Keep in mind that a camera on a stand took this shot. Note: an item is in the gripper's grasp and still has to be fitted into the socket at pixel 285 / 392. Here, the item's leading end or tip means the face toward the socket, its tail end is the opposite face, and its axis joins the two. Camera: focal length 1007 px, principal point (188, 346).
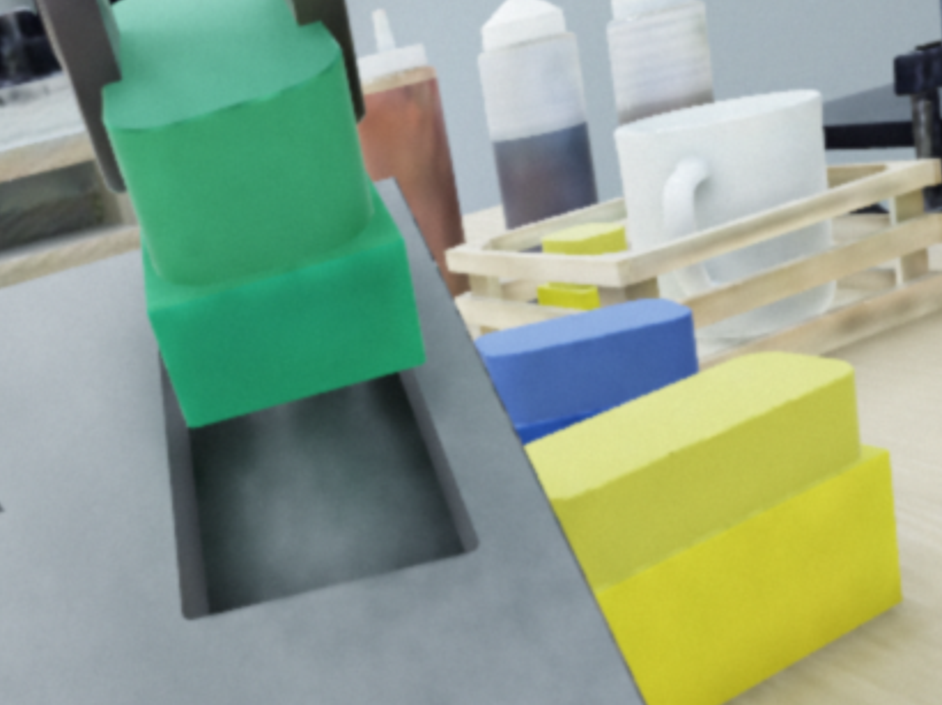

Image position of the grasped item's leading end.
(270, 276)
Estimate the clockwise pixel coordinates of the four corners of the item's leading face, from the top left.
(160, 215), (330, 165), (429, 363), (187, 430)
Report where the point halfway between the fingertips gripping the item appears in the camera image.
(226, 125)
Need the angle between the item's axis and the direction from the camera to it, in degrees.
60 degrees
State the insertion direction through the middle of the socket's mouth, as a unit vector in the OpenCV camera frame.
[0.27, 0.73, 0.62]
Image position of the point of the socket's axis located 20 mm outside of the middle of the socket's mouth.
(252, 282)
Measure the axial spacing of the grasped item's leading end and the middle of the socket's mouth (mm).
6 mm
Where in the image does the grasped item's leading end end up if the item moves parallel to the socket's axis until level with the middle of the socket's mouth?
(278, 303)
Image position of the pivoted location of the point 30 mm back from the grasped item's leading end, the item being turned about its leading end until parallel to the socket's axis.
(220, 101)
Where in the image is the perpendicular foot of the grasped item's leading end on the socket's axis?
(276, 363)
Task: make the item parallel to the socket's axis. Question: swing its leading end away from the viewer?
Yes
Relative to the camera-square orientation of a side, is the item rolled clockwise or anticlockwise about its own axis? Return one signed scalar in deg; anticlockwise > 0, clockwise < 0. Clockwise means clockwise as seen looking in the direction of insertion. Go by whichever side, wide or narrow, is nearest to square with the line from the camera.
1
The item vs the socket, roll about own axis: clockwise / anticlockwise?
Anticlockwise
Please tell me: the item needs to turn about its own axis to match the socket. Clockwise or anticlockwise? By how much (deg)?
Clockwise, 2 degrees
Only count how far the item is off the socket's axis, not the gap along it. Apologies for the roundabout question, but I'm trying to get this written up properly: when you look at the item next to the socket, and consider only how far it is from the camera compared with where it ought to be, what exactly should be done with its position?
Move it closer to the camera
